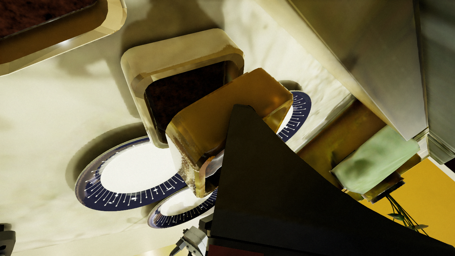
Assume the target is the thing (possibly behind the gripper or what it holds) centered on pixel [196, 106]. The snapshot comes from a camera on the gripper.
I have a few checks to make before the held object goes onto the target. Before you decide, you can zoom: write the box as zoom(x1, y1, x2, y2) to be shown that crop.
zoom(90, 0, 300, 210)
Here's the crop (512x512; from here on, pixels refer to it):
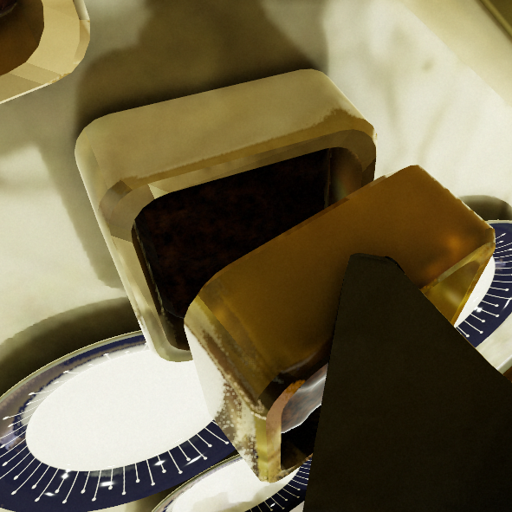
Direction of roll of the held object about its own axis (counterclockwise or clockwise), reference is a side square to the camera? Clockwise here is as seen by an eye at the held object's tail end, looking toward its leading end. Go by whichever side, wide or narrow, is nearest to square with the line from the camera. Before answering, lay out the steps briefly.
Across its leading end, its midline runs from (198, 363) to (392, 238)
Square to the camera, that would run from (212, 379) to (394, 212)
So it's rolled about 23° clockwise
=> Clockwise
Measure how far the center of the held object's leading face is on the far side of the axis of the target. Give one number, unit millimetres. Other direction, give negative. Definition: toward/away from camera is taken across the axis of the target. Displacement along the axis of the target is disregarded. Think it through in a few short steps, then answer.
Leading end at (303, 295), target at (260, 259)
Gap along the axis ≈ 16.2 mm
Pushed straight on, it lands at (285, 264)
Its miss has a component of 17.2 px to the far side
Scale that way ≈ 1.79 px/mm
Offset = 17.2 / 1.79 = 9.6 mm
=> +9.6
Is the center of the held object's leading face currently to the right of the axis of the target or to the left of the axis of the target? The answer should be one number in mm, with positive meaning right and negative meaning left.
+6.6
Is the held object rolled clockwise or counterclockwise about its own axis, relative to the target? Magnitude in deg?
1 degree counterclockwise
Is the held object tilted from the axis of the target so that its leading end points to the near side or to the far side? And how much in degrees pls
11 degrees to the near side
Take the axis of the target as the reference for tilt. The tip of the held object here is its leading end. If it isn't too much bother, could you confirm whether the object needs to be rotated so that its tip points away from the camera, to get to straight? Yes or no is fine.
Yes
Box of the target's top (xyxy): [91, 116, 383, 373]
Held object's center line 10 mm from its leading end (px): (321, 315)
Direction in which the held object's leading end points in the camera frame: [-0.64, -0.69, 0.34]
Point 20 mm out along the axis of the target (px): (283, 298)
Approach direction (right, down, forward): [-0.45, -0.71, 0.53]
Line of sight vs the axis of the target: 49 degrees
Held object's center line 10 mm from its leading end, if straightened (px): (316, 315)
